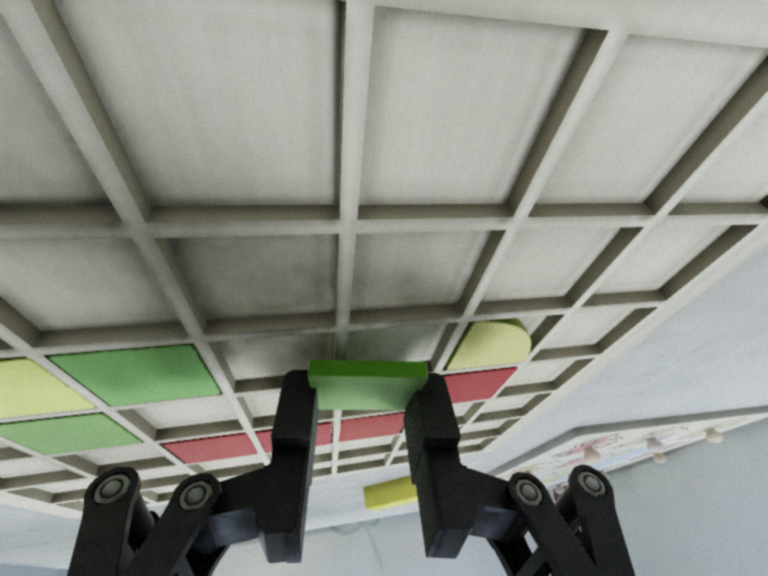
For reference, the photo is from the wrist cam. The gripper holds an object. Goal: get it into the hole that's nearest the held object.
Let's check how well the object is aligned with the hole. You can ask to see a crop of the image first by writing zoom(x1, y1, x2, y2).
zoom(190, 200, 540, 550)
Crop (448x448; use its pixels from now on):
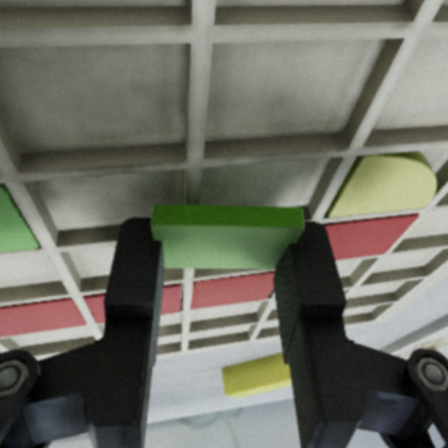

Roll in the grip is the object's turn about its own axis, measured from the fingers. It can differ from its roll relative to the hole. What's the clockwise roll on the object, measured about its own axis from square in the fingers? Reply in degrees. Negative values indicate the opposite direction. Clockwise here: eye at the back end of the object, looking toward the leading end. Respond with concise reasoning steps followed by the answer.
Across its leading end, its midline runs from [157, 230] to [290, 232]
Square in the fingers, that would run from [157, 229] to [290, 233]
So it's rolled about 2° anticlockwise
Final answer: -2

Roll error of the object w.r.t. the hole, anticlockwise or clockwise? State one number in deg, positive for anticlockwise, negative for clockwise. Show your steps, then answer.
Across its leading end, its midline runs from [157, 230] to [290, 232]
Matched to the hole, that would run from [157, 229] to [290, 233]
So it's rolled about 2° anticlockwise
Final answer: 2

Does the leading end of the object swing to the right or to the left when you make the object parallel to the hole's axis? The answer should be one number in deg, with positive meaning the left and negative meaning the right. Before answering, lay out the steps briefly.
Leading end at [225, 231]
10 mm back along its center line: [224, 285]
If it were straight, that would be at [232, 283]
The difference has a component of 8.6 px to the left
At about 5.57 px/mm, that's 8.6 / 5.57 = 1.5 mm
Its back end leans asin(1.5 / 10) = 9° that way, so its leading end points to the right
Final answer: 9

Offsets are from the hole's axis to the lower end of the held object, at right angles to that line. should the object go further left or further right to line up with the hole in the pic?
further right

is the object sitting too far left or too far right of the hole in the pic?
too far left

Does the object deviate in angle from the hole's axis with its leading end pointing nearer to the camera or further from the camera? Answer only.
Nearer

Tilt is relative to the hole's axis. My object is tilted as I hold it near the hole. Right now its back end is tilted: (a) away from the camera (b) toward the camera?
a

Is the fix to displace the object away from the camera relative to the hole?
Yes

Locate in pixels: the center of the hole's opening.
[264, 197]

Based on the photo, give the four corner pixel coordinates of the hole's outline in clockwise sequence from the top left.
[202, 167], [344, 156], [311, 219], [196, 232]

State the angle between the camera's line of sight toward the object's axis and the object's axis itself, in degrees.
71

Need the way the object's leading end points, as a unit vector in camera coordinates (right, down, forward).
[-0.02, -0.83, 0.56]

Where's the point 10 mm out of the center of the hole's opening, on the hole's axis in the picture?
[274, 244]

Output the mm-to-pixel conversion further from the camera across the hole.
2.2

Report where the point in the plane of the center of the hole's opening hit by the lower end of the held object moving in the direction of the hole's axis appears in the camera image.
[221, 203]

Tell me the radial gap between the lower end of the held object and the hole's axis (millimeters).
9.0
